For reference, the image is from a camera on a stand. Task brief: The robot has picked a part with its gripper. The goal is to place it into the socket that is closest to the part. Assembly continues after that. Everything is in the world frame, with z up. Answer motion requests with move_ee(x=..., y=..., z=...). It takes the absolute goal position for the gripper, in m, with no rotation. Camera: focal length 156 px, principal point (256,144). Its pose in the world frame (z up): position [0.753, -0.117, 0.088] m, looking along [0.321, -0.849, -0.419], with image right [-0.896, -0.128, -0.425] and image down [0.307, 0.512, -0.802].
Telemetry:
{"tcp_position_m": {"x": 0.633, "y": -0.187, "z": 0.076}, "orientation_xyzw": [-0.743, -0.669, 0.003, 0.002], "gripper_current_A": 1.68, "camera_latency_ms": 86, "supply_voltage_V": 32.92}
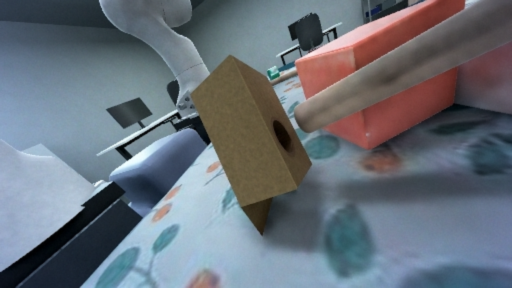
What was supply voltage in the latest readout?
32.92 V
